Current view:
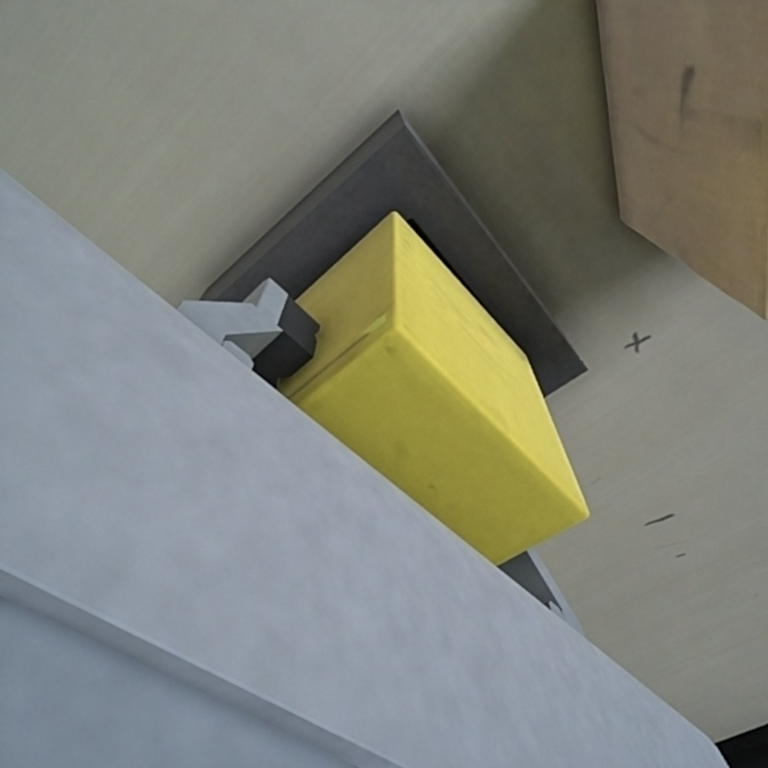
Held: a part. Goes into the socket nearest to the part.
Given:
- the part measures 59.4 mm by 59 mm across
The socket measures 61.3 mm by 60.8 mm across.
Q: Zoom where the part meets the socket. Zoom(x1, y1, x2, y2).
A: zoom(110, 140, 580, 610)
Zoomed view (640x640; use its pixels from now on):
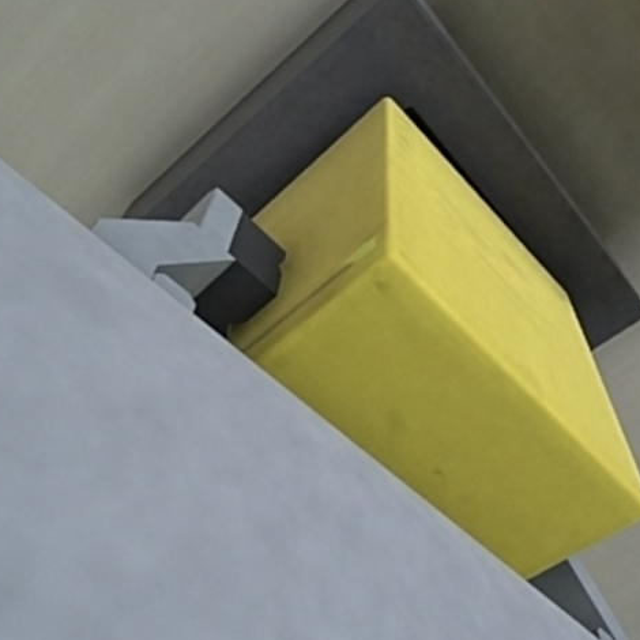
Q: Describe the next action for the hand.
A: Turn the part 3° clockwise, as seen from its tail end. Shift the part 2.6 mm right and 5.4 mm to the far side. Then slide it straight in.
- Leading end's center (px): (376, 286)
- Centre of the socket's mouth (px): (389, 294)
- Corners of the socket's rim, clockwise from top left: (198, 283), (410, 104), (574, 305), (372, 438)
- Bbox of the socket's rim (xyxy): [198, 104, 574, 438]
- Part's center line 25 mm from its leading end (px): (376, 353)
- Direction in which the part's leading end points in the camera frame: [0.01, -0.56, 0.83]
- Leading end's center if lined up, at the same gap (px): (390, 307)
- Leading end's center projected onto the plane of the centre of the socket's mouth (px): (376, 274)
